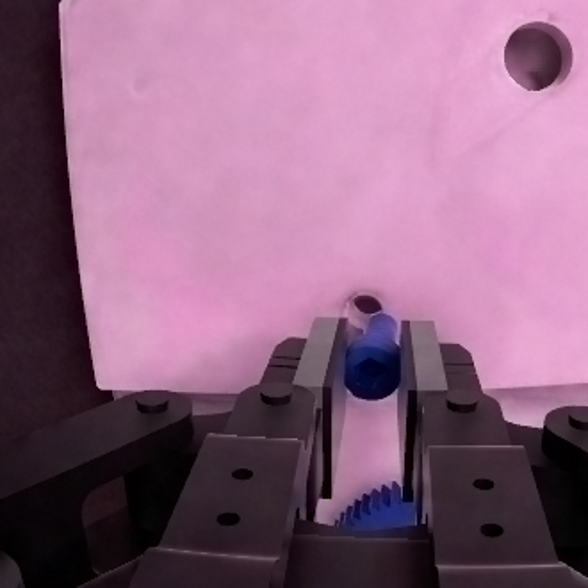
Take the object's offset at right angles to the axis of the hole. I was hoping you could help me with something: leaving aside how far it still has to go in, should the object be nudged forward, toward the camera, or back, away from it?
forward

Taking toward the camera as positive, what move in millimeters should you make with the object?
0.9 mm

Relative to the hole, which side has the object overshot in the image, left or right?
Right

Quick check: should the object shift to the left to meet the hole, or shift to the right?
It should shift to the left.

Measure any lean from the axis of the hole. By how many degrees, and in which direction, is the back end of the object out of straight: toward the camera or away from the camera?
3°, away from the camera

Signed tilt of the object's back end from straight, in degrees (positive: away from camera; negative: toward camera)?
+3°

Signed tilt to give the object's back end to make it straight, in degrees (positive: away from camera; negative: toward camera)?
-3°
